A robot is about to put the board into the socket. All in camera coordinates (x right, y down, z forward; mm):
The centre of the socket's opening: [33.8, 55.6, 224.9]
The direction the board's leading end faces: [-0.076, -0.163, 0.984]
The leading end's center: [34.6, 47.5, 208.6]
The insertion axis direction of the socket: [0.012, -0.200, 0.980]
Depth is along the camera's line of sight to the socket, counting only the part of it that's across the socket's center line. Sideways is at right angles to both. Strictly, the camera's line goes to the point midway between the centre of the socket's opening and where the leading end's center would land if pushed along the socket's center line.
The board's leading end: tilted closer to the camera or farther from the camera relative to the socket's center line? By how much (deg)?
0°

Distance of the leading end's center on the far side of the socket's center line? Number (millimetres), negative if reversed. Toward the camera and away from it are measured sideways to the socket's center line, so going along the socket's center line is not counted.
-10.3

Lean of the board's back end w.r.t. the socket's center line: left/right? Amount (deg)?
6° right

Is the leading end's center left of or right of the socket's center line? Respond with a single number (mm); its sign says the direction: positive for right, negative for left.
4.5
